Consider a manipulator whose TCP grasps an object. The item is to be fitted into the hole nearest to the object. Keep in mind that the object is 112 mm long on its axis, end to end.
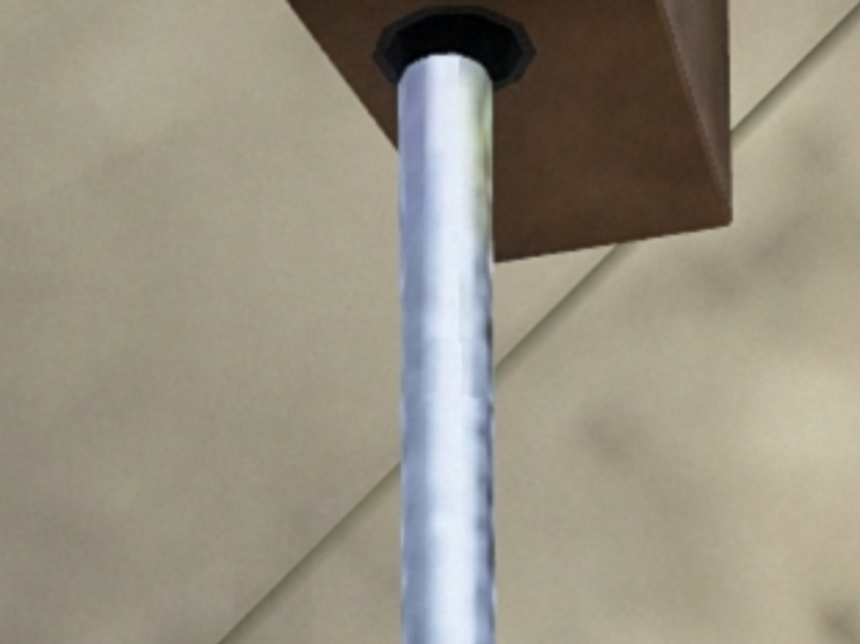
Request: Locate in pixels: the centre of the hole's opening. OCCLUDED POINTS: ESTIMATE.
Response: [453, 54]
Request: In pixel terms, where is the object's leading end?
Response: [444, 75]
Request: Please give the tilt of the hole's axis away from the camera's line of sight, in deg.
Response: 59°
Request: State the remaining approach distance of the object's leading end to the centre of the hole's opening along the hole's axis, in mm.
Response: 2.4 mm
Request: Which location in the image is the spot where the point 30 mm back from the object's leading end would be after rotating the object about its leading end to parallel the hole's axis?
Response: [446, 516]
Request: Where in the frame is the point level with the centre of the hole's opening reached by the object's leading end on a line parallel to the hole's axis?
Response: [444, 41]
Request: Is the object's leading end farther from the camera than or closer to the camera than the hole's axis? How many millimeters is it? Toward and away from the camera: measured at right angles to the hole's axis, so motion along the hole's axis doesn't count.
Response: Closer, 1.5 mm
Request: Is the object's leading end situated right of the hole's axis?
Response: No
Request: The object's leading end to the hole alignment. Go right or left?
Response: Right
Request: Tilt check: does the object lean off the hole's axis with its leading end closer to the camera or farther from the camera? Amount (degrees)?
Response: Closer, 2°
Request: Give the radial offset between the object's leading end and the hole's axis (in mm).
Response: 1.7 mm
